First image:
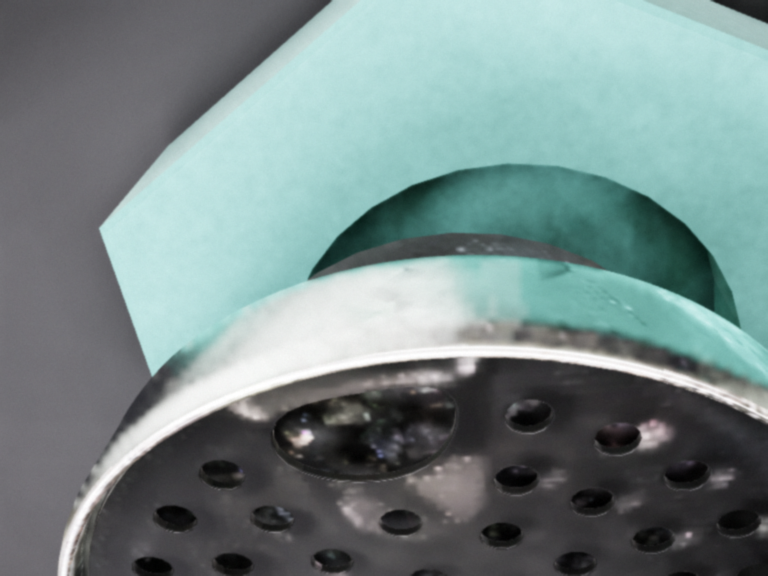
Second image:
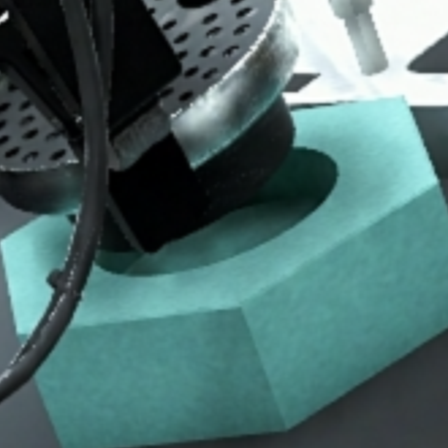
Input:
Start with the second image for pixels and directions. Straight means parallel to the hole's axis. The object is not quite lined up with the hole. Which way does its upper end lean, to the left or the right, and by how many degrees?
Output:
To the left, 8°

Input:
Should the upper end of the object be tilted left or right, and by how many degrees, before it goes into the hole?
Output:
Right, 8 degrees

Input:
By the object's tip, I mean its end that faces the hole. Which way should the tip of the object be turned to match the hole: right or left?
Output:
Left

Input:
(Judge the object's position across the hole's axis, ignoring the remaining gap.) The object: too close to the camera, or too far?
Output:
Too far

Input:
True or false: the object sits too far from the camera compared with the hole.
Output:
True

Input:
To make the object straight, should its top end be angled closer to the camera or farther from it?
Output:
It should be angled farther from the camera.

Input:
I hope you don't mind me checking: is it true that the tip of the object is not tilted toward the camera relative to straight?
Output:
Yes

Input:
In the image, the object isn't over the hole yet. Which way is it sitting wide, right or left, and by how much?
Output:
Left, 3 mm
